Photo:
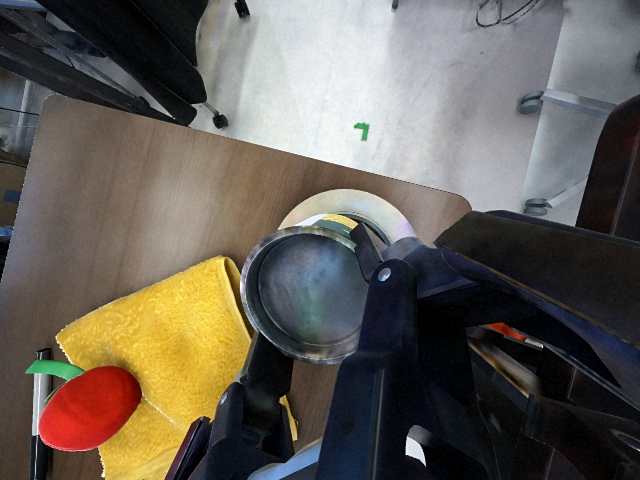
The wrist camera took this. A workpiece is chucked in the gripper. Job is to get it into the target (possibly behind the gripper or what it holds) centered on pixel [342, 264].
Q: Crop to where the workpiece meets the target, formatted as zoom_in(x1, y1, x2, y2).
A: zoom_in(240, 180, 450, 390)
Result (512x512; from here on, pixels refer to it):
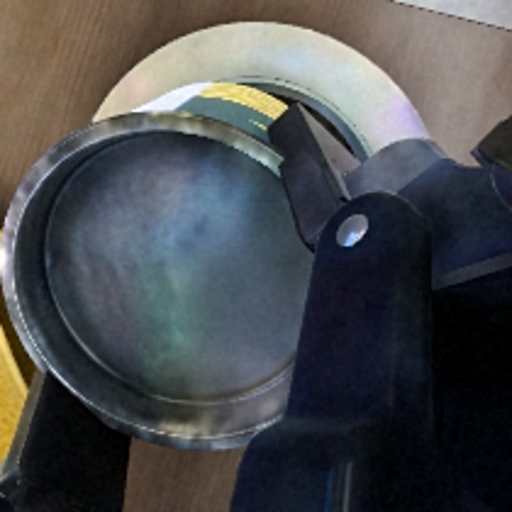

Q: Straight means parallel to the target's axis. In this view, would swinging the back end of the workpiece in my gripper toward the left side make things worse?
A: Yes

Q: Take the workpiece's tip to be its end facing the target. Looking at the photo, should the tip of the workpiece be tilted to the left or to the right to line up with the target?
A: To the left.

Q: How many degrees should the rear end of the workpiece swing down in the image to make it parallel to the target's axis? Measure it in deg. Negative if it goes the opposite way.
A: -14

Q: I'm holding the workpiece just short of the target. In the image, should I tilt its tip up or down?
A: Down

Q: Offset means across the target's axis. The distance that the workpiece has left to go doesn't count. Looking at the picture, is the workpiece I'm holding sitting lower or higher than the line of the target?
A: higher

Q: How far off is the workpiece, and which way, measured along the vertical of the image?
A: 5.1 mm toward the top
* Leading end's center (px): (217, 193)
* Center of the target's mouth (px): (249, 207)
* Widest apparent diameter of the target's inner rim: 253 px
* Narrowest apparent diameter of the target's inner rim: 247 px
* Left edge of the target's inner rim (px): (126, 205)
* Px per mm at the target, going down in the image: 3.3
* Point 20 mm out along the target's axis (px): (246, 216)
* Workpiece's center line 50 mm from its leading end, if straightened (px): (191, 218)
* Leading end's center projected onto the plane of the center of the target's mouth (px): (221, 190)
